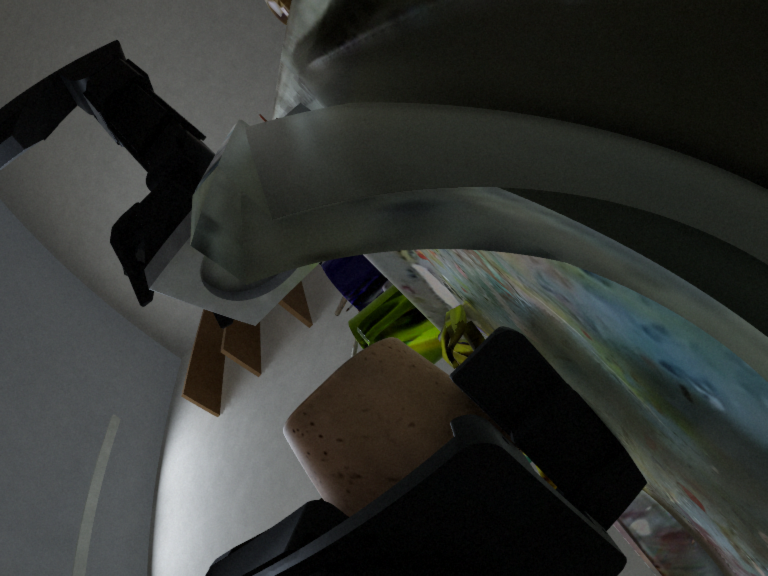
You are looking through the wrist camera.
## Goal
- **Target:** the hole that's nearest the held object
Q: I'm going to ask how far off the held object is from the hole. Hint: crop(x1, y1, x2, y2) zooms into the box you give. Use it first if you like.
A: crop(10, 80, 480, 550)
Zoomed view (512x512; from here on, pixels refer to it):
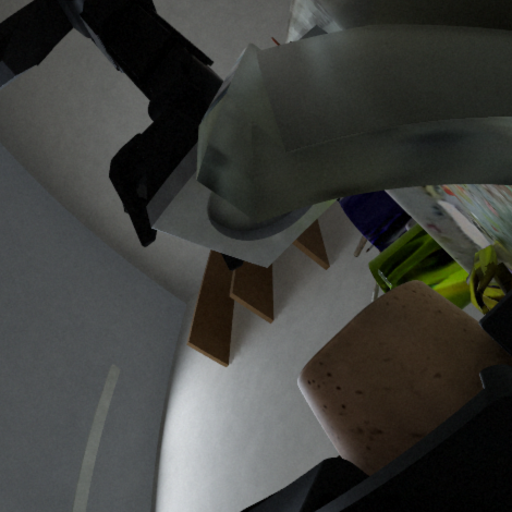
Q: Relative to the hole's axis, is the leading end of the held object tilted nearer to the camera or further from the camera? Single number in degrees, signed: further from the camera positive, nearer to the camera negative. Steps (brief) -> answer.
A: If it were straight, the held object would be seen about 73° from end-on
It's seen about 79° from end-on
Its tail end leans 79 - 73 = 6° further from the camera, so its leading end points nearer to the camera
Answer: -6
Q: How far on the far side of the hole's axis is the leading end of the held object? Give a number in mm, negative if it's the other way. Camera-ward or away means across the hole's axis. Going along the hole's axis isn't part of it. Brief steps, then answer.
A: Leading end at (361, 332), hole at (269, 195)
Gap along the axis ≈ 118.5 mm
Pushed straight in, it lands at (260, 178)
Its miss has a component of 18.7 px nearer to the camera
Scale that way ≈ 1.04 px/mm
Offset = 18.7 / 1.04 = 18.0 mm
Answer: -18.0
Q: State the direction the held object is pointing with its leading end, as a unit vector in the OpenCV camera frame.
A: [-0.68, -0.67, 0.31]
